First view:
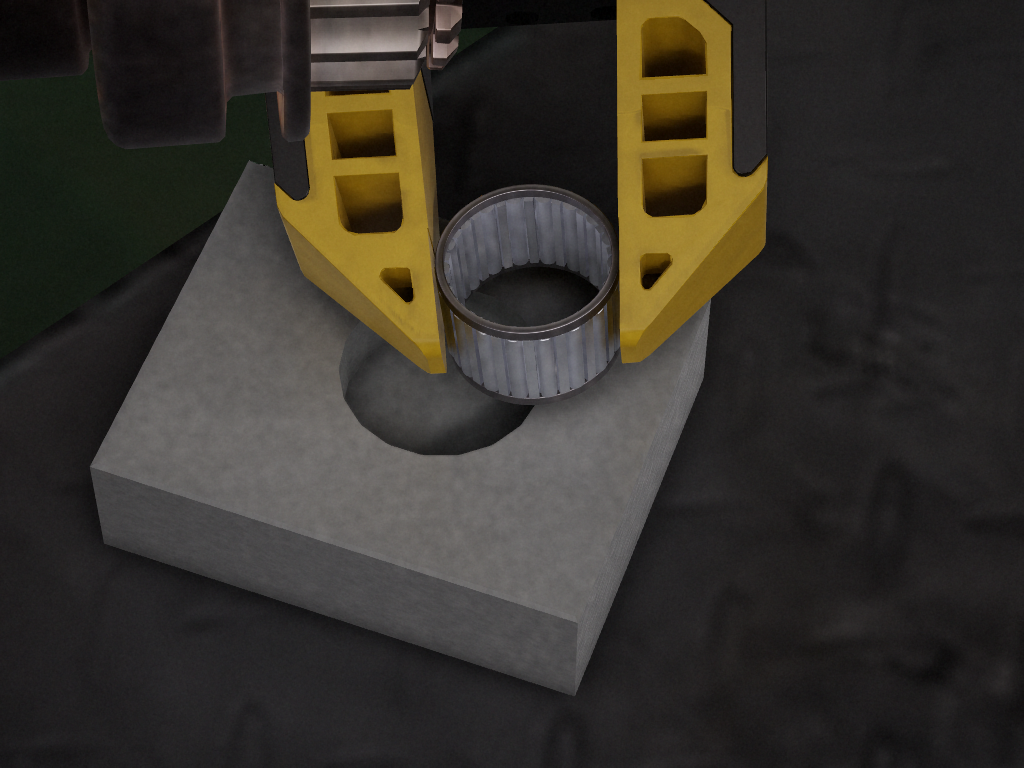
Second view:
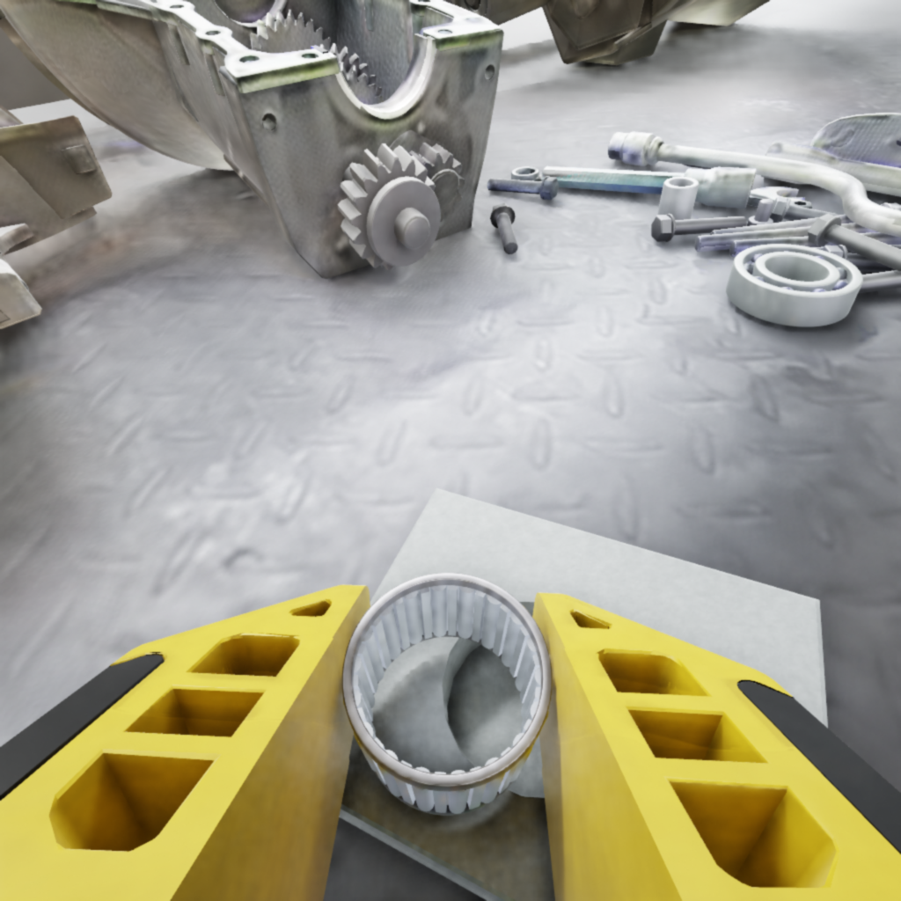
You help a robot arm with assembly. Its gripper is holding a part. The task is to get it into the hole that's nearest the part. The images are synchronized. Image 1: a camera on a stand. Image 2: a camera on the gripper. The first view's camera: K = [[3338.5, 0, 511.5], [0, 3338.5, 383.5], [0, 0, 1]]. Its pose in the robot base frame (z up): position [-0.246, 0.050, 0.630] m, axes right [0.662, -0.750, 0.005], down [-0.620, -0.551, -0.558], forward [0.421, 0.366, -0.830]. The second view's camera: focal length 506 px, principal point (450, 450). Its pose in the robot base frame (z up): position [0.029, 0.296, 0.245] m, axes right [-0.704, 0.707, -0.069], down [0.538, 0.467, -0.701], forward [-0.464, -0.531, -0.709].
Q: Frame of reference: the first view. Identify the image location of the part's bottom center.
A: (535, 332)
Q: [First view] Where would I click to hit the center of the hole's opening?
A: (441, 369)
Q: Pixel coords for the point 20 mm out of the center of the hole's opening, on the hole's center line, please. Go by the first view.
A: (440, 304)
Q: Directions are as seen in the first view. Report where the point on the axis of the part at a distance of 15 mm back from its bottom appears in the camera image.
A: (530, 282)
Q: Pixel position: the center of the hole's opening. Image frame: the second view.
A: (535, 687)
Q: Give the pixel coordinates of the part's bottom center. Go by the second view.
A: (447, 711)
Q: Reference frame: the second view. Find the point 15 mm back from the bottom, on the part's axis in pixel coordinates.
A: (447, 682)
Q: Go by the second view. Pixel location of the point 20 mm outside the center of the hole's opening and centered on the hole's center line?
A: (541, 642)
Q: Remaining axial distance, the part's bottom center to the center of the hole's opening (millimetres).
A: 2.9 mm
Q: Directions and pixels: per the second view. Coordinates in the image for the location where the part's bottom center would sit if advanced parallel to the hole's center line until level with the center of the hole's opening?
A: (448, 717)
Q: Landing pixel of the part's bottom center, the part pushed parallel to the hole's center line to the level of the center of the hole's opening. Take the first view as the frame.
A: (535, 341)
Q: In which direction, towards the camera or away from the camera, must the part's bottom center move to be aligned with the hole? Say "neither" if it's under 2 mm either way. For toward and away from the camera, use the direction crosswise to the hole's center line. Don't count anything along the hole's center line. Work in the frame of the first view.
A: Towards
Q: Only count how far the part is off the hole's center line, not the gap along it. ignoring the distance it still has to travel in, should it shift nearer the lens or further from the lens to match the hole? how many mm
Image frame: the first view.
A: nearer the lens, 5.9 mm
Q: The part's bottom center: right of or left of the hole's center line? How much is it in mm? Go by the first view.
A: 16.6 mm right
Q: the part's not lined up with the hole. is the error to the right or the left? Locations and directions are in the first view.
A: to the right
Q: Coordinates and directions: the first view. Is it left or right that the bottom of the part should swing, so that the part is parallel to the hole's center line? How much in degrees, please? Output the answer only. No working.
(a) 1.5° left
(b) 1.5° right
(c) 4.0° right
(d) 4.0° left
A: d
